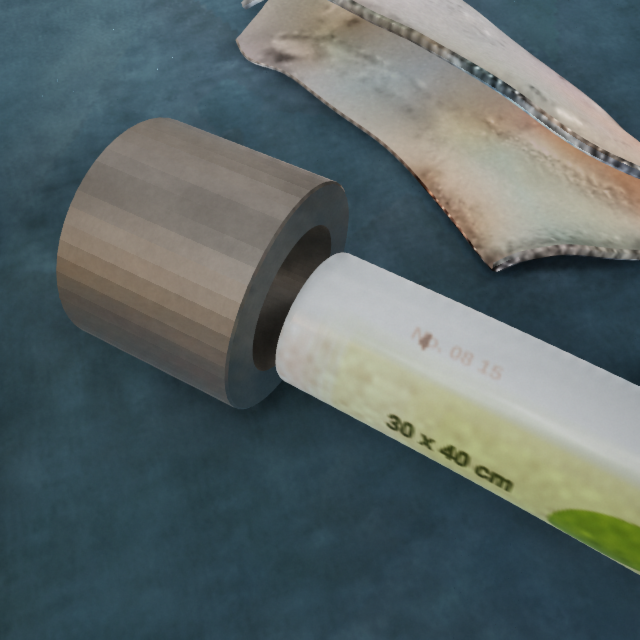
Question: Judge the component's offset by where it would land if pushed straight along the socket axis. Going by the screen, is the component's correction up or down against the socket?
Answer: The correction is up on the screen.
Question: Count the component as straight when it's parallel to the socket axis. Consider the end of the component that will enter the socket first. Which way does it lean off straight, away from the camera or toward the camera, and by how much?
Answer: Away from the camera, 2°
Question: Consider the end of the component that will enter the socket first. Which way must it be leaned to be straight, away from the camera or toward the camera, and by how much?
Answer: Toward the camera, 2°
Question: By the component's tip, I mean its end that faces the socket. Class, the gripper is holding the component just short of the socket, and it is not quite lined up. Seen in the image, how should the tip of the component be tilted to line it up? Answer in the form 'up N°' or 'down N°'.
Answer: down 2°
